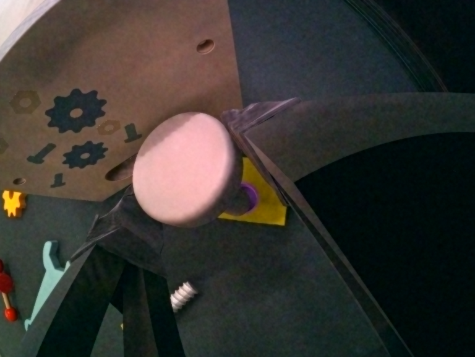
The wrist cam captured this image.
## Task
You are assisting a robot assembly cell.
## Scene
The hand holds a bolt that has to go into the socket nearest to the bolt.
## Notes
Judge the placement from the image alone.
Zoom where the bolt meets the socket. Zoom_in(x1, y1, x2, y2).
zoom_in(180, 160, 280, 260)
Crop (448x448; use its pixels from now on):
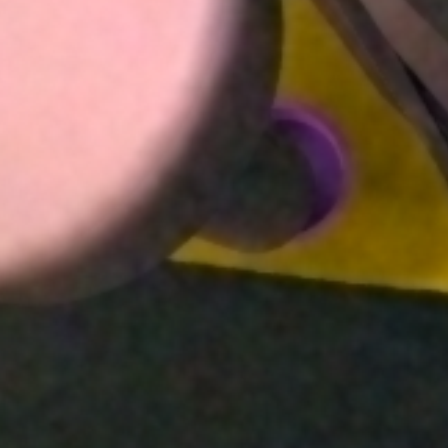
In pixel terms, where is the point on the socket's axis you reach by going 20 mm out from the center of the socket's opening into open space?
(268, 160)
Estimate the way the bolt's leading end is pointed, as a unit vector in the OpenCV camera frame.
[0.31, 0.30, 0.90]
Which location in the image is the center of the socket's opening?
(279, 171)
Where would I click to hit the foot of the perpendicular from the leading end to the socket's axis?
(273, 165)
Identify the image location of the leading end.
(257, 193)
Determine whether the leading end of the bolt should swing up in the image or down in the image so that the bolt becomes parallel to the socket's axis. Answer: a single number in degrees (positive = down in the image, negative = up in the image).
-10
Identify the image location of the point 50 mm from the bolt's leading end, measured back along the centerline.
(20, 38)
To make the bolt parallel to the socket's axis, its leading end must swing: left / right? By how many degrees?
Left, 14°
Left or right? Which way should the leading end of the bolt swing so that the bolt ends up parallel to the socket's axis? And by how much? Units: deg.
Left, 14°
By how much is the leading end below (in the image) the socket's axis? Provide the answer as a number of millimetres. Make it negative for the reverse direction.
3.0
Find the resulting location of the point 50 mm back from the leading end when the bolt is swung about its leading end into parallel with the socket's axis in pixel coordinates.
(193, 164)
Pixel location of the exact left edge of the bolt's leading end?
(199, 196)
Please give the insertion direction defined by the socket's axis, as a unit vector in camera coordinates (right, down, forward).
[0.08, 0.14, 0.99]
